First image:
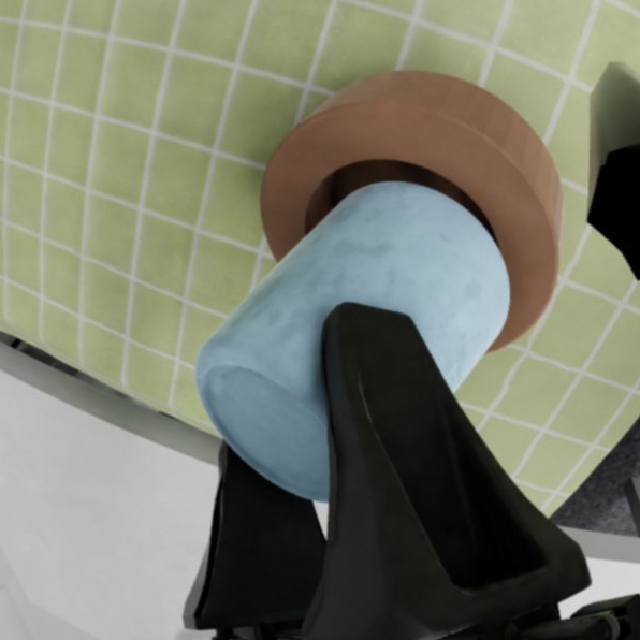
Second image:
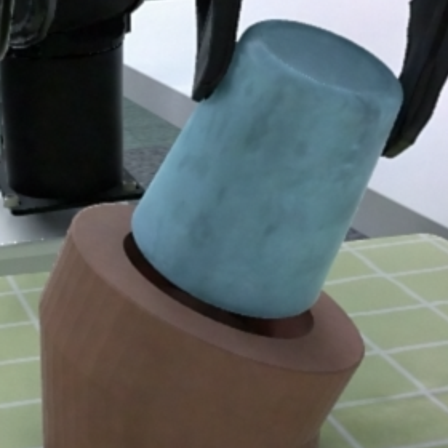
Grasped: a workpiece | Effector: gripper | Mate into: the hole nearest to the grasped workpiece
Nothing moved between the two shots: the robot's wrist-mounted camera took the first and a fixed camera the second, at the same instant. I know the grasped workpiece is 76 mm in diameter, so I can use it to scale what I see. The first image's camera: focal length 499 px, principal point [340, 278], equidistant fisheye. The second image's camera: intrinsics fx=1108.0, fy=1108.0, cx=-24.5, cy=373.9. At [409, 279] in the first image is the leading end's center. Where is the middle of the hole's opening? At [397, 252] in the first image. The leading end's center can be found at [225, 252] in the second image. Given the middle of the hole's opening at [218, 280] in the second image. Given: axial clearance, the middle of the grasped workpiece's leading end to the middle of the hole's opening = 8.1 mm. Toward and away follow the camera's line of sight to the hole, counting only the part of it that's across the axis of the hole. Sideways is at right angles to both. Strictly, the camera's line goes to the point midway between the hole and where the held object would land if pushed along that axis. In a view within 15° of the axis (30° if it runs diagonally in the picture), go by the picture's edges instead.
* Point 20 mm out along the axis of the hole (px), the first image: [379, 286]
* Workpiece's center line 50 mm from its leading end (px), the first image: [336, 361]
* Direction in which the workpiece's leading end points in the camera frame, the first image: [0.53, -0.48, 0.70]
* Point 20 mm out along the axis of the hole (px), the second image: [242, 234]
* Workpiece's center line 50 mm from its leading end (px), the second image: [284, 140]
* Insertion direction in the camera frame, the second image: [-0.33, 0.81, 0.49]
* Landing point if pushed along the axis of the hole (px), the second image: [216, 271]
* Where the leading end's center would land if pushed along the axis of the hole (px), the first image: [416, 266]

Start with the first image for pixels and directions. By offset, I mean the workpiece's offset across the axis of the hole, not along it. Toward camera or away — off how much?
1.8 mm away from the camera.

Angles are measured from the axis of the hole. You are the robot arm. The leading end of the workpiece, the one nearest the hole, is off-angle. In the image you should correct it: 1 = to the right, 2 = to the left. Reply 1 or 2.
2

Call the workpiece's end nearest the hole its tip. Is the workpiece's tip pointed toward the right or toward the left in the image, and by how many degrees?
Toward the right, 10°

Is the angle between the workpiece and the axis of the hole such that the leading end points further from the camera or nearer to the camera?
Further
